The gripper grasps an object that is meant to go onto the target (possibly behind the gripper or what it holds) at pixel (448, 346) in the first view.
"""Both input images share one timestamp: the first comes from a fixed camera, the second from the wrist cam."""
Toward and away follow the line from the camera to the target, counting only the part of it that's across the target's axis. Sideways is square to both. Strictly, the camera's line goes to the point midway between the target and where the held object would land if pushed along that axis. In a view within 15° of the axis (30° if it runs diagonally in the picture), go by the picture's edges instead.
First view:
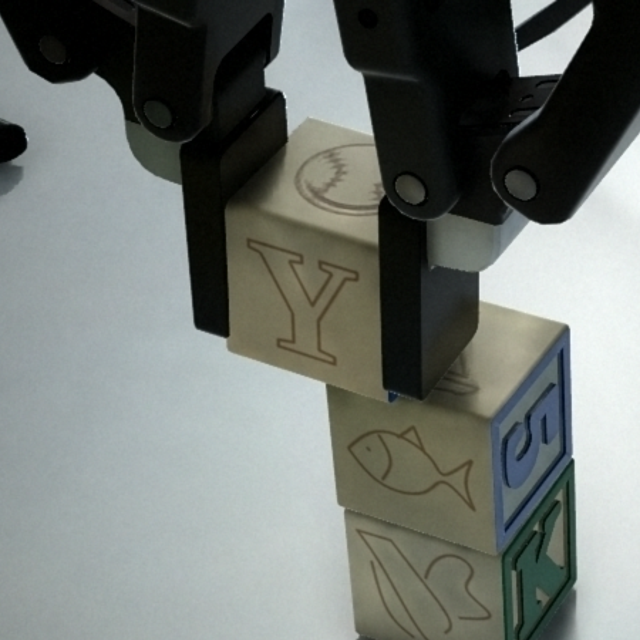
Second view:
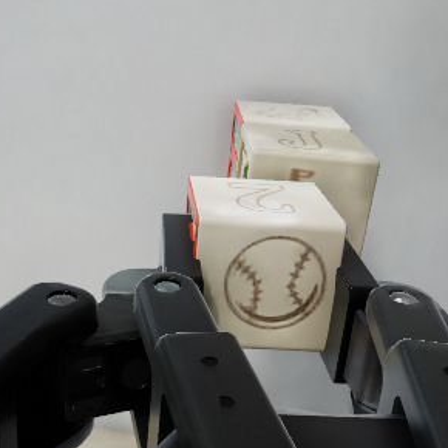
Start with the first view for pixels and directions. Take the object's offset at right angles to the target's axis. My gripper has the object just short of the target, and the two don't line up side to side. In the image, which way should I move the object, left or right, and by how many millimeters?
Right, 15.9 mm
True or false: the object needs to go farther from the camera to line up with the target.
False
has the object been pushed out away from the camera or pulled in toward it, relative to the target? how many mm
pushed out away from the camera, 2.3 mm
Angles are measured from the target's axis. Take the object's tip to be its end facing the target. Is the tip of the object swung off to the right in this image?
No.
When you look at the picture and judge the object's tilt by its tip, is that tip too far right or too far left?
The tip is too far left.
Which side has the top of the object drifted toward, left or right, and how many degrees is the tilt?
Right, 3°
